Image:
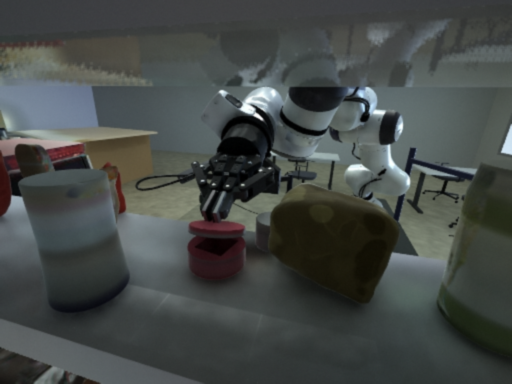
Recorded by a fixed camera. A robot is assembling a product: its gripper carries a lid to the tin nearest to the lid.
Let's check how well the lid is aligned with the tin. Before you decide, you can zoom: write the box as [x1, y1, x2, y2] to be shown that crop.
[170, 170, 270, 270]
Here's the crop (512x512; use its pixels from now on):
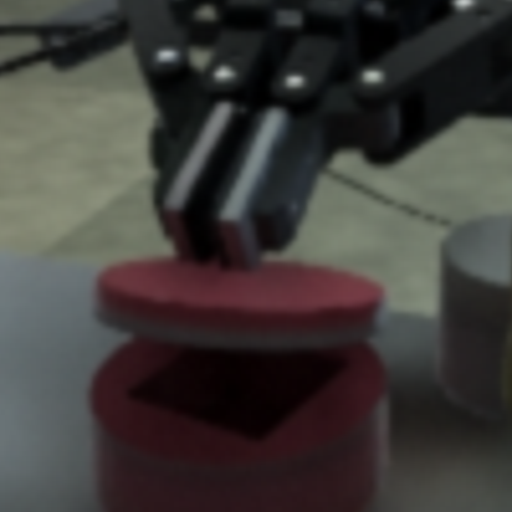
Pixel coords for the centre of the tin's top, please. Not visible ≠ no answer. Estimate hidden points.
(240, 377)
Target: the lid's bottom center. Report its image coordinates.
(241, 315)
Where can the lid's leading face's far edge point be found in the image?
(237, 289)
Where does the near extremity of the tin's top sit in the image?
(242, 465)
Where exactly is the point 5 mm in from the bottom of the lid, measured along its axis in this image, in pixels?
(243, 294)
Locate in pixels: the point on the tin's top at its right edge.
(386, 368)
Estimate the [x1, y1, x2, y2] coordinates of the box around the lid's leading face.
[92, 288, 384, 350]
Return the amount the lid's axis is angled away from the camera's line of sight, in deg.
78°
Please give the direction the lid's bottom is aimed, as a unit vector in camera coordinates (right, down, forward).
[-0.08, 1.00, 0.02]
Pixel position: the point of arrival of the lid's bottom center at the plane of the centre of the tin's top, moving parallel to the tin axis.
(242, 362)
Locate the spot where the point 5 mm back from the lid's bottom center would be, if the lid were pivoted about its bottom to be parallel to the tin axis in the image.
(241, 296)
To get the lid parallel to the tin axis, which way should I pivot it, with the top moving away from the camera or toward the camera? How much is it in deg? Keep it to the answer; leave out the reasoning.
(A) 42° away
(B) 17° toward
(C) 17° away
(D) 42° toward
B
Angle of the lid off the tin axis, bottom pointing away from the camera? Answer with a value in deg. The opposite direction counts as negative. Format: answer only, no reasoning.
-17
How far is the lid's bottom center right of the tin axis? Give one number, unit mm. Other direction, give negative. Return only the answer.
0.6
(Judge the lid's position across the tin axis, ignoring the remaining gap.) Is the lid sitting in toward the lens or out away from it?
out
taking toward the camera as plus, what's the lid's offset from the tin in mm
-6.5 mm
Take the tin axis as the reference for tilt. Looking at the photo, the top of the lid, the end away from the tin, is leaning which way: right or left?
right
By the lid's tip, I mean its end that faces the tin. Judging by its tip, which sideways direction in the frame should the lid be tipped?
Right
